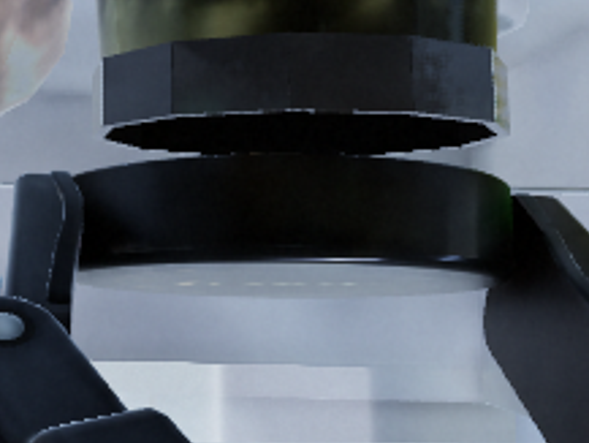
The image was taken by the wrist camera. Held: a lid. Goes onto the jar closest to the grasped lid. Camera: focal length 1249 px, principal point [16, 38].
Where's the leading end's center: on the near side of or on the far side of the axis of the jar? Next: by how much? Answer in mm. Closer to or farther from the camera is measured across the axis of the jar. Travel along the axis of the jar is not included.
Hard to tell from this view: probably between 1.0 mm to the near side and 12.0 mm to the far side. A closer look or another angle would help.
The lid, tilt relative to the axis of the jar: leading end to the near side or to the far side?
far side
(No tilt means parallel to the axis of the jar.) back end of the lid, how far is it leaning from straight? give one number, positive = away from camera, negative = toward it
-4°
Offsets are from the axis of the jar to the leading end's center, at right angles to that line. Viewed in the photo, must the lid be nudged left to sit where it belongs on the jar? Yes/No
No
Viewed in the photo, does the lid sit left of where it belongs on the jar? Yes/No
Yes
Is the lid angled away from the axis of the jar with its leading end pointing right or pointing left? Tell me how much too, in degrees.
0°
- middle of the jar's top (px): [293, 137]
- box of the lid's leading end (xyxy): [52, 152, 509, 220]
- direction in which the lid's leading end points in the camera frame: [0.03, -0.96, 0.27]
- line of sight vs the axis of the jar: 83°
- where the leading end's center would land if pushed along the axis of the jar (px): [272, 142]
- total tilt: 4°
